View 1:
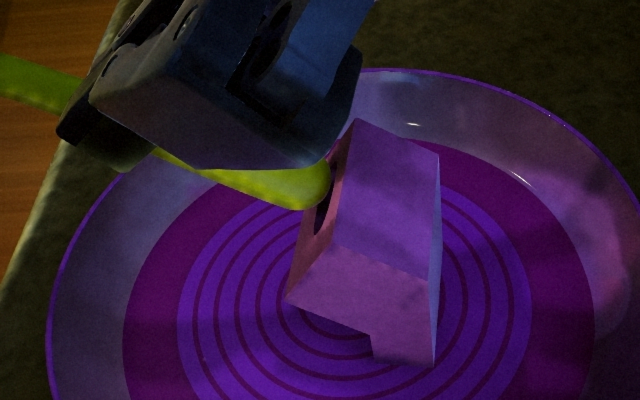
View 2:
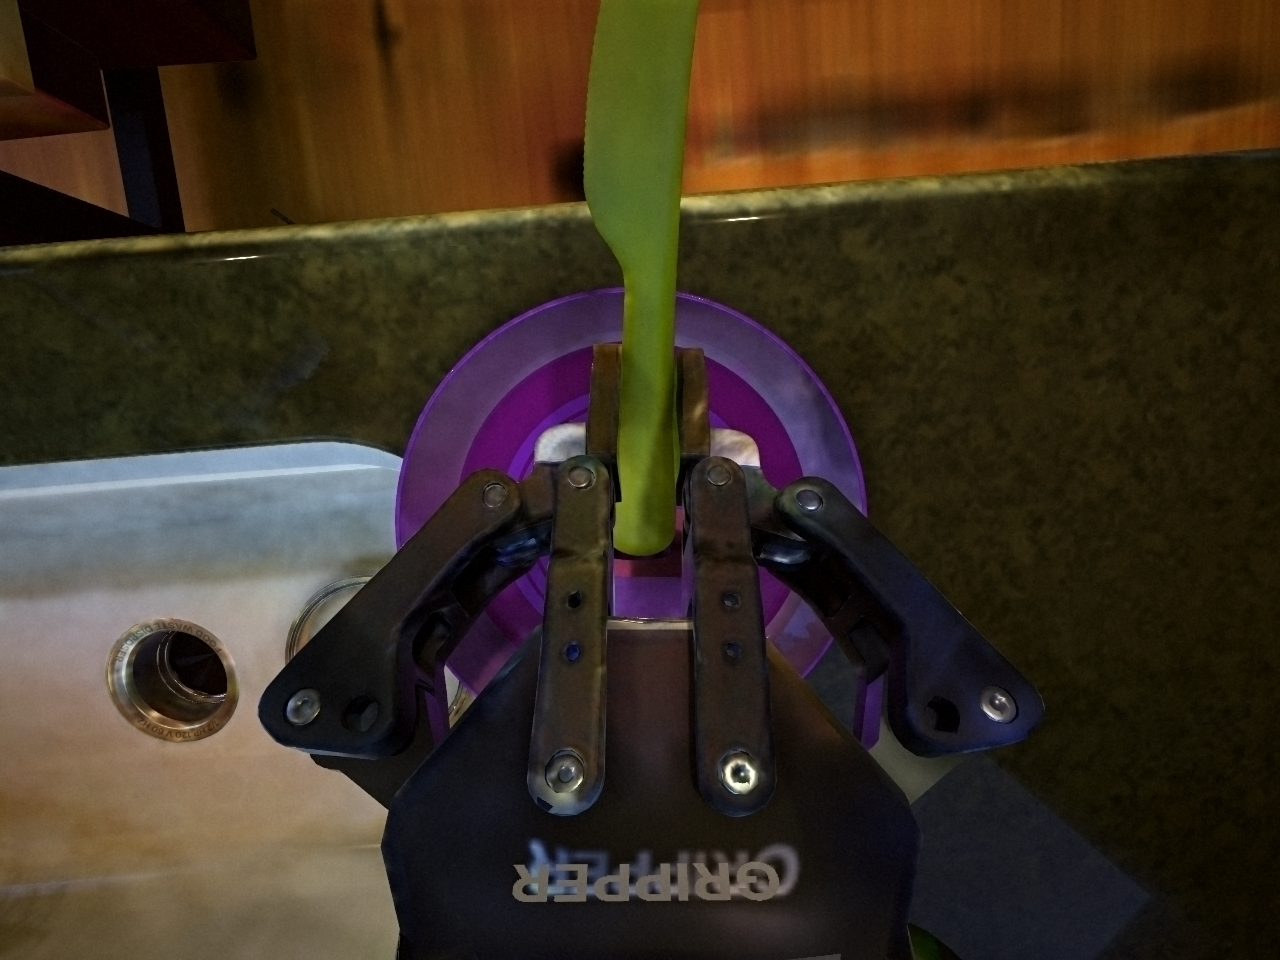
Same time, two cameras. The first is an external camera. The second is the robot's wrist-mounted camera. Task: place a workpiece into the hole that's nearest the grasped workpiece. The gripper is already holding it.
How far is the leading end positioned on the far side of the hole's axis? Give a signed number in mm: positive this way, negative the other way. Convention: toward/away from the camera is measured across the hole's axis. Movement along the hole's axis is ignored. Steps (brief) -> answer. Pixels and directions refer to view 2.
View 2: leading end at (639, 553), hole at (633, 547)
View 1: leading end at (330, 186), hole at (325, 197)
Let g be the gap along the axis, d the offset away from view 2's camera, and s the offset to the right in view 2
s ≈ 1.9 mm
In view 2 it looks -1.9 mm out along the axis: 0.68 g + 0.73 d - 0.01 s = -1.9
In view 1 it looks 0.0 mm out along the axis: 0.98 g + 0.17 d + 0.15 s = 0.0
Solving: g = 0.2 mm, d = -2.8 mm
Final answer: -2.8
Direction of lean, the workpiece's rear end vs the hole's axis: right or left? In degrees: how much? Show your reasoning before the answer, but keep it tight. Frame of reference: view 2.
Leading end at (639, 553)
50 mm back along its center line: (645, 421)
If it were straight, that would be at (642, 432)
The difference has a component of 2.4 px right
At about 3.51 px/mm, that's 2.4 / 3.51 = 0.7 mm
Its rear end leans asin(0.7 / 50) = 1° that way, so its leading end points left
Final answer: 1 degree right
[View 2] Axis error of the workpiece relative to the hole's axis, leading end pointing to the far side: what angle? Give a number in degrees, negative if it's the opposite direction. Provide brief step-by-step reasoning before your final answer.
If it were straight, the workpiece would be seen about 42° from end-on
It's seen about 49° from end-on
Its rear end leans 49 - 42 = 7° to the far side, so its leading end points to the near side
Final answer: -7
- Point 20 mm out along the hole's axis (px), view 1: (260, 169)
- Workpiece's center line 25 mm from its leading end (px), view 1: (245, 157)
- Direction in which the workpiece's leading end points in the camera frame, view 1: [0.94, 0.32, 0.12]
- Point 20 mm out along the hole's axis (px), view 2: (634, 504)
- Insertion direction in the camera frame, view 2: [-0.02, 0.76, 0.65]
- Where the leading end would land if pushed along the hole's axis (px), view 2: (639, 553)
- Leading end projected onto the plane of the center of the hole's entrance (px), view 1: (330, 186)
